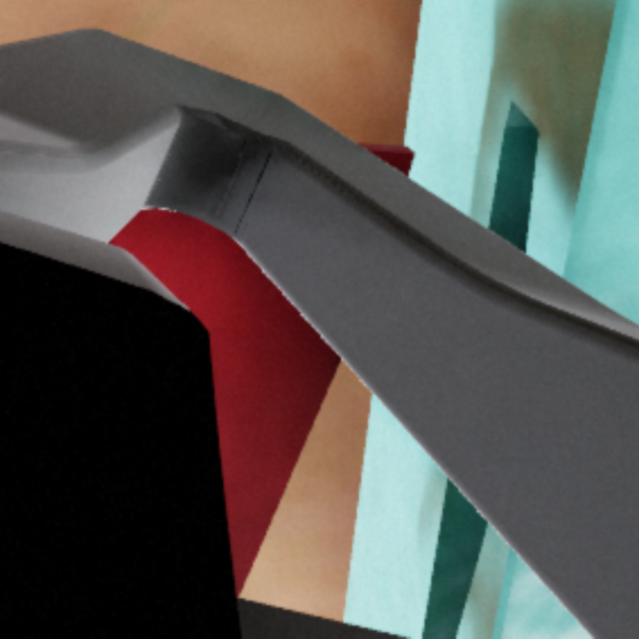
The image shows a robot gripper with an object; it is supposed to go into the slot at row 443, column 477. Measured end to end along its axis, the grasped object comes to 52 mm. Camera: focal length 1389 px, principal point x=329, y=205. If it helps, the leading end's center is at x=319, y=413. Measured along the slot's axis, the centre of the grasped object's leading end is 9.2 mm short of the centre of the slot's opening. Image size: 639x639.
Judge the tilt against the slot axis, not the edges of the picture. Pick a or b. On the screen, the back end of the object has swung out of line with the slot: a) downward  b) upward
b
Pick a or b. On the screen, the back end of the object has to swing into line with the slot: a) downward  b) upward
a
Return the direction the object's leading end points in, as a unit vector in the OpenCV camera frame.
[0.89, 0.19, 0.41]
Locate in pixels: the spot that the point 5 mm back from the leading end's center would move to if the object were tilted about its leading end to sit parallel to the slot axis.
x=248, y=417
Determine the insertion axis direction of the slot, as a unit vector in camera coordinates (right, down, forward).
[0.97, -0.02, 0.23]
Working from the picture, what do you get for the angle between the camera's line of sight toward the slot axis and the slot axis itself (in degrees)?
71.1
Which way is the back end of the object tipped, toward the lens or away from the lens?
Toward the lens
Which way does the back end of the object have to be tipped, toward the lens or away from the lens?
Away from the lens
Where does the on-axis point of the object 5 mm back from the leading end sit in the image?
x=253, y=403
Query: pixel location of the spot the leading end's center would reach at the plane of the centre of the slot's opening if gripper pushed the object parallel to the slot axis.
x=444, y=405
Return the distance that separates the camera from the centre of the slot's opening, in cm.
9.5 cm
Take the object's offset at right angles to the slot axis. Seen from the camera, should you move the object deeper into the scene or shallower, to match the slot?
Shallower
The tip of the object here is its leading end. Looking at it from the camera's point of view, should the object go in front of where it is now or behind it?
front
